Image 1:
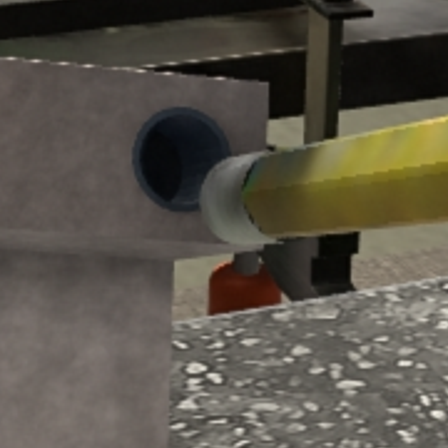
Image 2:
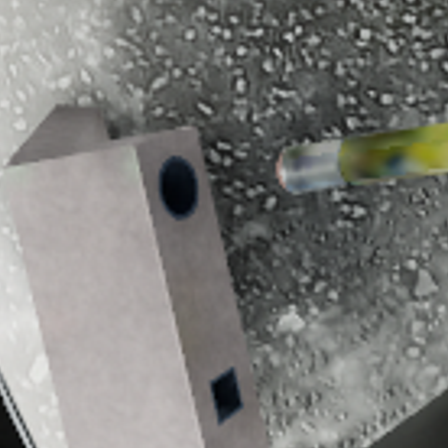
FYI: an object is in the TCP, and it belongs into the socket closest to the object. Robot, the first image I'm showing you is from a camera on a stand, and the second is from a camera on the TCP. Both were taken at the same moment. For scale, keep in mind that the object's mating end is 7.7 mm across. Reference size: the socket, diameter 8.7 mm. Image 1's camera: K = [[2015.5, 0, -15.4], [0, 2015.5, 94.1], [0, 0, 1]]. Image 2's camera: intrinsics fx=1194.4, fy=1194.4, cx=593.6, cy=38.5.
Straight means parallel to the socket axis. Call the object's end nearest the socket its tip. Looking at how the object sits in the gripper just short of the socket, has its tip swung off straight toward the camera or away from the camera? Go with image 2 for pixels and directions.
Its tip has swung 2° toward the camera.
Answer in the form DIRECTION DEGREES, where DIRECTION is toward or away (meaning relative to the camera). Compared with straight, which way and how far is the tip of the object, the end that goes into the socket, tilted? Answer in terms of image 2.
toward 2
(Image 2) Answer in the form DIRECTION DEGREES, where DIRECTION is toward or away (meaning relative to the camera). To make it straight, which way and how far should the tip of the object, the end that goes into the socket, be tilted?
away 2
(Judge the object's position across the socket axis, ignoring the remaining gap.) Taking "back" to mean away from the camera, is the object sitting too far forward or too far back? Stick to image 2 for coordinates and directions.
too far back
